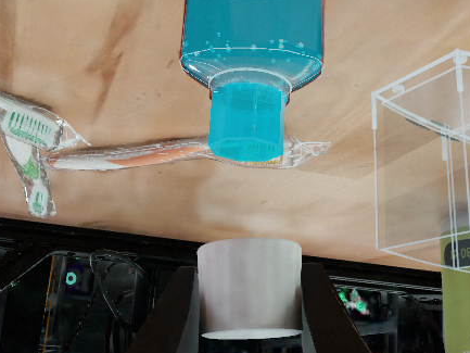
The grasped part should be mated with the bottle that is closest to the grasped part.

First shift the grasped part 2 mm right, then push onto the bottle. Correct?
No. That move goes the wrong way. Swing the grasped part's rear end 5.1 degrees left, pivoting on its leading end. Shift the grasped part 2 mm left. Then slide it straight on.
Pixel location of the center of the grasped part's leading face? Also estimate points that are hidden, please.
(249, 248)
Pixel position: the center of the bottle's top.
(245, 150)
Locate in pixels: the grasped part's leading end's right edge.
(300, 247)
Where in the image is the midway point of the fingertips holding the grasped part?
(250, 270)
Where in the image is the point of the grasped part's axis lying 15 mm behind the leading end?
(251, 318)
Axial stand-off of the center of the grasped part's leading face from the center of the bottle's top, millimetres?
23 mm
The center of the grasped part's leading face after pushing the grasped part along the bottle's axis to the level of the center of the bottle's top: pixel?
(254, 151)
